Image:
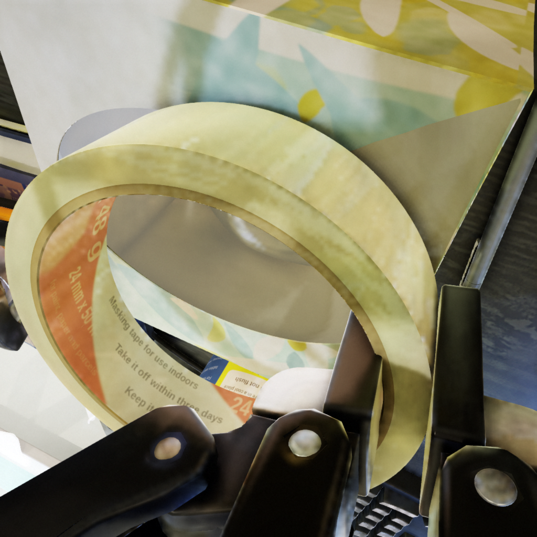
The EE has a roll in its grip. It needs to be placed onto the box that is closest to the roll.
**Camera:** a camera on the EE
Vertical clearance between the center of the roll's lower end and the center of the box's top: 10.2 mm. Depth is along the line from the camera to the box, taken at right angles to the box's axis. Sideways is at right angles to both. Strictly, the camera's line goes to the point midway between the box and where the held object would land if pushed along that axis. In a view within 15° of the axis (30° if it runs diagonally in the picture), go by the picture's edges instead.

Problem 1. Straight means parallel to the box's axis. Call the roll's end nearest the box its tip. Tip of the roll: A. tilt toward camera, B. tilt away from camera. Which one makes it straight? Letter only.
A
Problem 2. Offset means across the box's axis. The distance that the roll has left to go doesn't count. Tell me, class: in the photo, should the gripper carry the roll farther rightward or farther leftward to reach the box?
It should carry it farther leftward.
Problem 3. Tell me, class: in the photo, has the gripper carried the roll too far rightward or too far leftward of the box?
It has carried it too far rightward.
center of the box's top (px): (206, 236)
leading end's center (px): (239, 294)
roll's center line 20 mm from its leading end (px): (204, 348)
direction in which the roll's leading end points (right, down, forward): [0.34, -0.55, 0.77]
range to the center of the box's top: 12.3 cm
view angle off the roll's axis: 45°
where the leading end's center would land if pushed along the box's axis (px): (257, 268)
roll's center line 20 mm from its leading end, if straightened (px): (199, 355)
